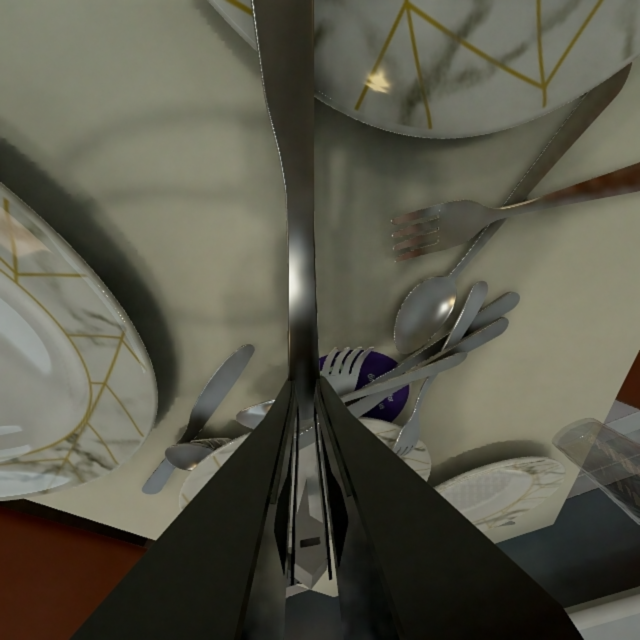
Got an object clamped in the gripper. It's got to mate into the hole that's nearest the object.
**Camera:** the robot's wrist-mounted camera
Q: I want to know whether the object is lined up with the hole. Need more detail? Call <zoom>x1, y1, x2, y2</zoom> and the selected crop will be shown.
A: <zoom>140, 260, 450, 570</zoom>
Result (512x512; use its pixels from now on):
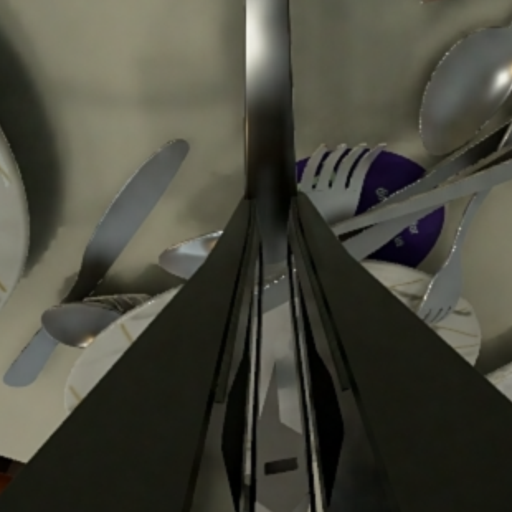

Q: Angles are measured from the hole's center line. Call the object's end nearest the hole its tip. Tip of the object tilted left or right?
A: Right

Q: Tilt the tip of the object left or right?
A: Left

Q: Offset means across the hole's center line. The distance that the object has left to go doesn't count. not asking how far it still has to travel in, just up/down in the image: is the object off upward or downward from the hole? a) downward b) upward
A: b

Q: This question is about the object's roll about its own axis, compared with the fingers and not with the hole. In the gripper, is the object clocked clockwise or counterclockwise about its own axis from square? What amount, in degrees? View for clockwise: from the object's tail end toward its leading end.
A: counterclockwise, 2°

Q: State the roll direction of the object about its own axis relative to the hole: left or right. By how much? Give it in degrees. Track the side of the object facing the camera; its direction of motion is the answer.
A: 0°

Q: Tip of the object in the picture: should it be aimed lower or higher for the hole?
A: higher

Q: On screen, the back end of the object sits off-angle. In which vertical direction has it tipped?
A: Up
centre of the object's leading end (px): (273, 260)
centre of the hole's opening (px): (281, 466)
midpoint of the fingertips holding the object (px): (271, 210)
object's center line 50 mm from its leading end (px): (268, 120)
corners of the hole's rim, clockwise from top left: (263, 462), (297, 456), (298, 469), (264, 476)
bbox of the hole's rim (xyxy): [263, 456, 298, 476]

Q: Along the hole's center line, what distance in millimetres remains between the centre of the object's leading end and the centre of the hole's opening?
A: Hard to tell when looking along the axis: roughly 149 to 176 mm. A look from the side would settle it.
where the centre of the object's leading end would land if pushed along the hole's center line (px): (270, 451)
